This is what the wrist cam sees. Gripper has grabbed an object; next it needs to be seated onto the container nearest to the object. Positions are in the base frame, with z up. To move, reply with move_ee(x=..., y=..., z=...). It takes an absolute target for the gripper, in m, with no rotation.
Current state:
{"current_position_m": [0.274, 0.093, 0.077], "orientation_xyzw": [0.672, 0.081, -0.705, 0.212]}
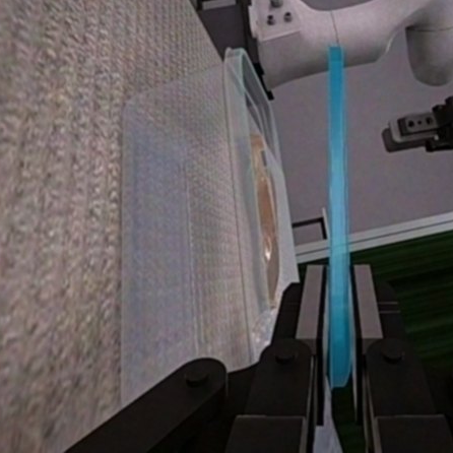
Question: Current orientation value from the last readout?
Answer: [0.672, 0.081, -0.705, 0.212]
